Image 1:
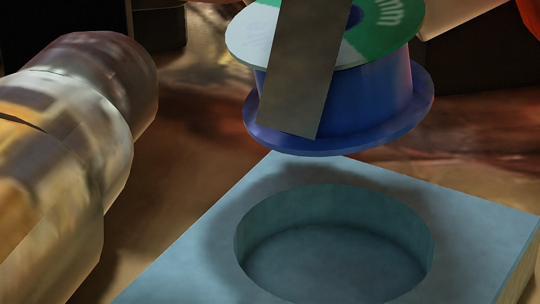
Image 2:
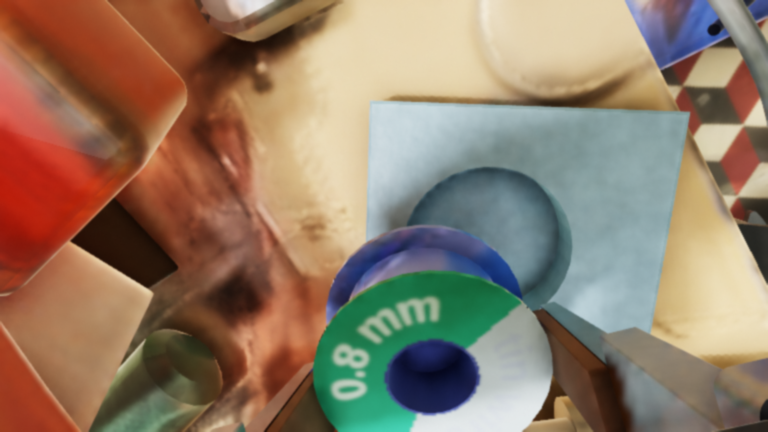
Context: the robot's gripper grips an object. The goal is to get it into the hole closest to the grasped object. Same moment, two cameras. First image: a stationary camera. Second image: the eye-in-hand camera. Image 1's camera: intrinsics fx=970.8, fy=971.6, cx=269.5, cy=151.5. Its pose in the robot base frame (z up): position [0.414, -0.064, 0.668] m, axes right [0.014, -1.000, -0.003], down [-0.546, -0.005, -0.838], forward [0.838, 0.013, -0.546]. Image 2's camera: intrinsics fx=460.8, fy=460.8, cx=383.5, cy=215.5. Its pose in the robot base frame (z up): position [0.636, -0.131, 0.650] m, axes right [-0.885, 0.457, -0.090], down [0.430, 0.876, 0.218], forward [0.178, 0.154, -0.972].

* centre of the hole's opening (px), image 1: (333, 241)
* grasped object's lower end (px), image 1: (337, 102)
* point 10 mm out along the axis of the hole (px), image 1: (334, 213)
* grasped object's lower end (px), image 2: (423, 313)
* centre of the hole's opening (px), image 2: (486, 250)
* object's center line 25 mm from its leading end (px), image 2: (431, 372)
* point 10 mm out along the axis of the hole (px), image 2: (489, 258)
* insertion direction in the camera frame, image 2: [0.09, -0.22, 0.97]
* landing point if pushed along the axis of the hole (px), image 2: (424, 275)
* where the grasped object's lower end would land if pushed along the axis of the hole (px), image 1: (333, 194)
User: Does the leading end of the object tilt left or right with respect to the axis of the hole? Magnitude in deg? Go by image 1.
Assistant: right, 10 deg
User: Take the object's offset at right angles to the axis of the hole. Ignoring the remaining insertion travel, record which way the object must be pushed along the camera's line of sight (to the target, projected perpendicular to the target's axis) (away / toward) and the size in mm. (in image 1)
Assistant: Toward, 24 mm
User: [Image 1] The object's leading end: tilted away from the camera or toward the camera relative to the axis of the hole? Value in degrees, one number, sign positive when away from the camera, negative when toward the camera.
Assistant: 1
